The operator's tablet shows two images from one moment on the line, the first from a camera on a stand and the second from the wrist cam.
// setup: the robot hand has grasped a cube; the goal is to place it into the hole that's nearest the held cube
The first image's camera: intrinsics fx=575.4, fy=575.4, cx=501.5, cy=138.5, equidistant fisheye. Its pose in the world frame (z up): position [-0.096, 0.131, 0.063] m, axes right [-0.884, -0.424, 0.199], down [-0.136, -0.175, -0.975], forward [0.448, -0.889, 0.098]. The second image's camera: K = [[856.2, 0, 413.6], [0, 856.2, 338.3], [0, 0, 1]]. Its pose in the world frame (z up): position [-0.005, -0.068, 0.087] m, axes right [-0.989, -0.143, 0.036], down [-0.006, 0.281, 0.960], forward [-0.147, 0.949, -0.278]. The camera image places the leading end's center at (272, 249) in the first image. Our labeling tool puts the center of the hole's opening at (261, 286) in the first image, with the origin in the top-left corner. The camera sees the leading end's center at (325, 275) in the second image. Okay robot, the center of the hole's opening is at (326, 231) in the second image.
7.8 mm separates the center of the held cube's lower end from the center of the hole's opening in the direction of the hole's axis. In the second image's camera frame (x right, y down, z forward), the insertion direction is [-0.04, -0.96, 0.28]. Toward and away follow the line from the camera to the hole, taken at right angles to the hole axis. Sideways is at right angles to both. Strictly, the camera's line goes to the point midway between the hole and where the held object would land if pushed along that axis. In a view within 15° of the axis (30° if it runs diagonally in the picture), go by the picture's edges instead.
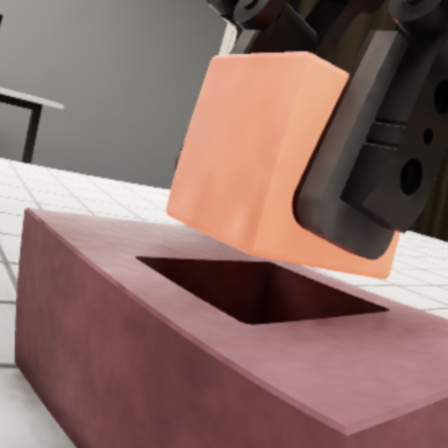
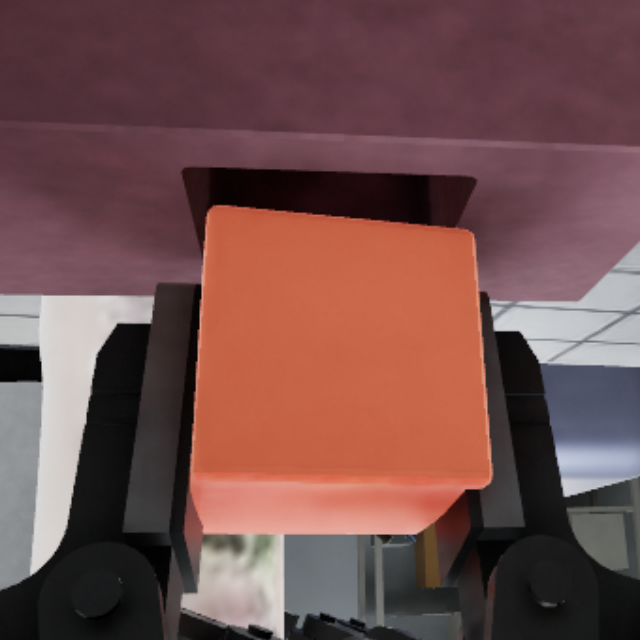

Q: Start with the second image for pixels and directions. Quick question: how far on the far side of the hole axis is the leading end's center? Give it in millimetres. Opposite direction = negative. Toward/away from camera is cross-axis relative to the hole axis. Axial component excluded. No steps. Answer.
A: -1.9
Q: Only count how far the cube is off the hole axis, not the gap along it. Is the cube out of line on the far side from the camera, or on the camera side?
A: On the camera side, 1.9 mm.
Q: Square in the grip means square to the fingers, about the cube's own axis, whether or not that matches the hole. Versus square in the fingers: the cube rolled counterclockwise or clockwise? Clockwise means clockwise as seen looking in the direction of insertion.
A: Clockwise
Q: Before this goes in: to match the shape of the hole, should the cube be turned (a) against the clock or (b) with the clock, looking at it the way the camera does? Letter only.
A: a
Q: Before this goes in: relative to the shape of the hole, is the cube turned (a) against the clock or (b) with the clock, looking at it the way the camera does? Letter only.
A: b
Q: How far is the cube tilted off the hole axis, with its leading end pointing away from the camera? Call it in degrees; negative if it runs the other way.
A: 6
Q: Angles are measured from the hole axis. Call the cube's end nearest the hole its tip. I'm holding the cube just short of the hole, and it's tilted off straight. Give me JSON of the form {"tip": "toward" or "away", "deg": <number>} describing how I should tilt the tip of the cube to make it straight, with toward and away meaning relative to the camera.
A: {"tip": "toward", "deg": 6}
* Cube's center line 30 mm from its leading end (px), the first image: (312, 107)
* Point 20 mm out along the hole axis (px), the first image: (278, 189)
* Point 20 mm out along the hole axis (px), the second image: (327, 358)
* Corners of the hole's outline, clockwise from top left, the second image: (179, 166), (479, 176), (431, 278), (206, 274)
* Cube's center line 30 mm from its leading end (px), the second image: (325, 474)
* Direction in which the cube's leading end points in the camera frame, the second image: [-0.04, -0.92, 0.38]
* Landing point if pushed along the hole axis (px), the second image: (325, 226)
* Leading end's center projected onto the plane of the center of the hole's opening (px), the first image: (266, 285)
